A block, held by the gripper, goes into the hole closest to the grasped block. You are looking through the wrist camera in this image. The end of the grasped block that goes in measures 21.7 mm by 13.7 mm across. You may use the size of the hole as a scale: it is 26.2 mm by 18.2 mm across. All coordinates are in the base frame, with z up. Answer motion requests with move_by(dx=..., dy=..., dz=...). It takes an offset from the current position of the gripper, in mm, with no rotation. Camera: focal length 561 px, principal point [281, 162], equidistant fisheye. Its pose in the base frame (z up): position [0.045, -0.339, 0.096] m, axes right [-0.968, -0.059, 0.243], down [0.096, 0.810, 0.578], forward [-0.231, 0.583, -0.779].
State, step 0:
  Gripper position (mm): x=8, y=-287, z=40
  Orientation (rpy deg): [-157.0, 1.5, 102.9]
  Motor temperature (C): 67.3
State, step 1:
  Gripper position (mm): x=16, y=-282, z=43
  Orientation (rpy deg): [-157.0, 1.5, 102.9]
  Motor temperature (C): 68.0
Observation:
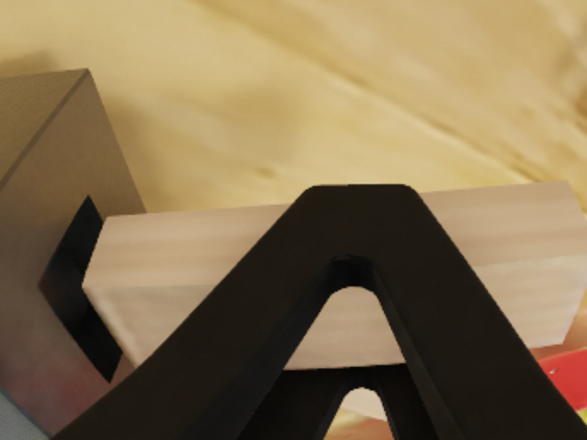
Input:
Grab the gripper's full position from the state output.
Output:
x=16, y=-282, z=43
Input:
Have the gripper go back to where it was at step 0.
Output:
move_by(dx=-8, dy=-5, dz=-3)
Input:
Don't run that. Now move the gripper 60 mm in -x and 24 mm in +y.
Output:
move_by(dx=-60, dy=24, dz=0)
